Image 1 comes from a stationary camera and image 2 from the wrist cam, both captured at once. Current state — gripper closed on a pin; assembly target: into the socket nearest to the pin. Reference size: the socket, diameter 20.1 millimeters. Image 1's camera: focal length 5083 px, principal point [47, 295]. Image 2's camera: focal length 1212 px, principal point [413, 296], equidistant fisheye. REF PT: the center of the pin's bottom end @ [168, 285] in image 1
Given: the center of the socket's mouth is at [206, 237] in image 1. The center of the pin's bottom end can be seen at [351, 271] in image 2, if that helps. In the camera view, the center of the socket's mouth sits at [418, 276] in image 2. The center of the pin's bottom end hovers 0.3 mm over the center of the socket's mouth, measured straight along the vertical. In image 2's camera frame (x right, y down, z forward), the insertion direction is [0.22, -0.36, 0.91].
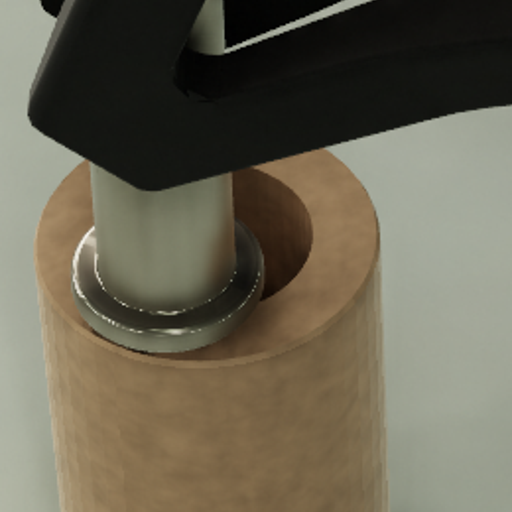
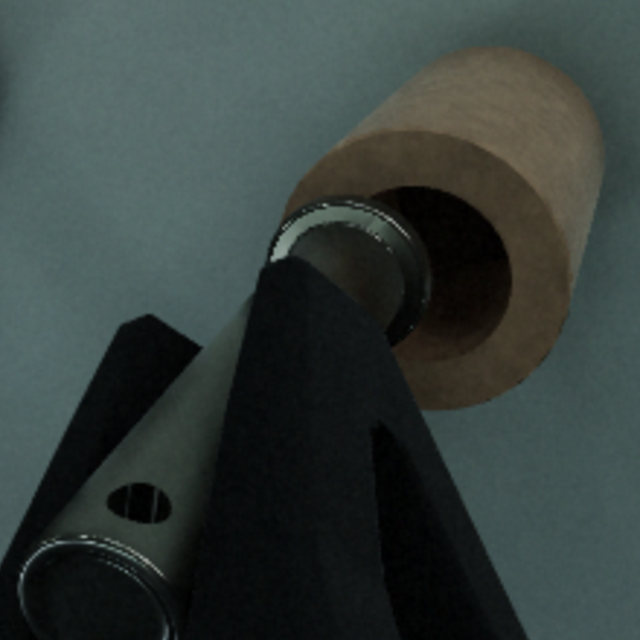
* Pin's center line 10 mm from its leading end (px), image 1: [163, 209]
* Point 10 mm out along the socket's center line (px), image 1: [200, 161]
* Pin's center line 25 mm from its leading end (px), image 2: [279, 370]
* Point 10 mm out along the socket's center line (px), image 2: [397, 311]
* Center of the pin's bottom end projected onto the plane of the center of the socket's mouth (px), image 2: [352, 270]
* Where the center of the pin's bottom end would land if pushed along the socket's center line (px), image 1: [168, 287]
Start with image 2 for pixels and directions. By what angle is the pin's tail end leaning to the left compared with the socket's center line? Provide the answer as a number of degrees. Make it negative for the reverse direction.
0
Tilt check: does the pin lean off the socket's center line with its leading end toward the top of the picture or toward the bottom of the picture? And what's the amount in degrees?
Up, 1 degree
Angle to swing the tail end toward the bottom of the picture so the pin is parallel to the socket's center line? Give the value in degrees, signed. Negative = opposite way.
-1
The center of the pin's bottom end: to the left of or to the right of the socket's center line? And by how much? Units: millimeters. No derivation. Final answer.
Left, 7.4 mm
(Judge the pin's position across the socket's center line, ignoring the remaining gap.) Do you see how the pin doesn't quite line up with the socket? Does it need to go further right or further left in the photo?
It needs to go further right.
